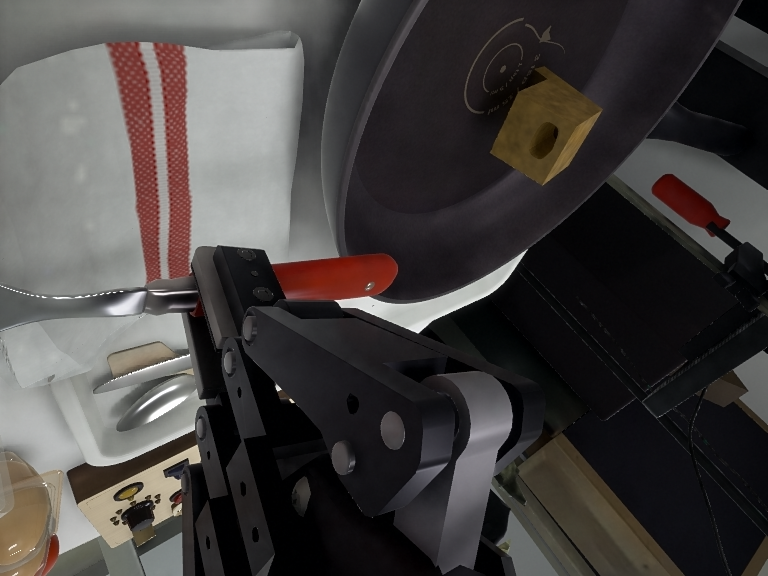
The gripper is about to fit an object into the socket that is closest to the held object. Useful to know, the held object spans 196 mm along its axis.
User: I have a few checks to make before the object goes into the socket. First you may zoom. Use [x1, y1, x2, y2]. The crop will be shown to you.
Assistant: [220, 80, 610, 470]
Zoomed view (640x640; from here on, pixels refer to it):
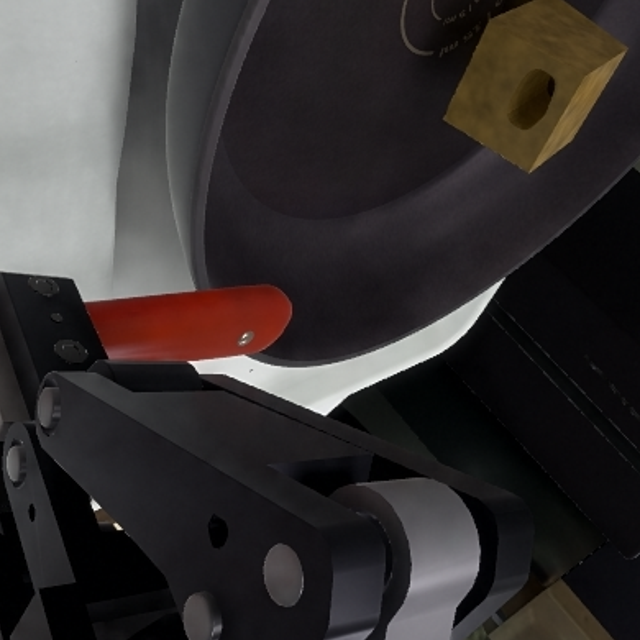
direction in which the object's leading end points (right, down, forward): [0.69, -0.10, 0.72]
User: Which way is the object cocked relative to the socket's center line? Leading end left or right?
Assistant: right
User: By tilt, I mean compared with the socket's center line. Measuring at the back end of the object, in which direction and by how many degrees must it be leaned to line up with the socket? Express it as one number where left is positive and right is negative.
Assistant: -8°
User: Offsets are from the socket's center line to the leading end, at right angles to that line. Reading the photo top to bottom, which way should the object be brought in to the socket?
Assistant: Toward the top
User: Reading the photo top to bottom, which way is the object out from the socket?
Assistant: Toward the bottom
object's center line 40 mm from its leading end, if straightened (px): (175, 393)
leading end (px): (282, 317)
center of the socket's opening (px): (531, 100)
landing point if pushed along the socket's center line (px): (522, 146)
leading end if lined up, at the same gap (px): (283, 257)
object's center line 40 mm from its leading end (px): (161, 330)
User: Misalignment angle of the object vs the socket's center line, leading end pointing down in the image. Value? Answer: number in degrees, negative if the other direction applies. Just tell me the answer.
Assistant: 19
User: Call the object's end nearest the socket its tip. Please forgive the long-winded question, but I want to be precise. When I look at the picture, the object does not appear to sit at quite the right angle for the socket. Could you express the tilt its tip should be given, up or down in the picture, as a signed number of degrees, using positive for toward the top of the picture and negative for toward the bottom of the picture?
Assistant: +19°
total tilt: 21 degrees
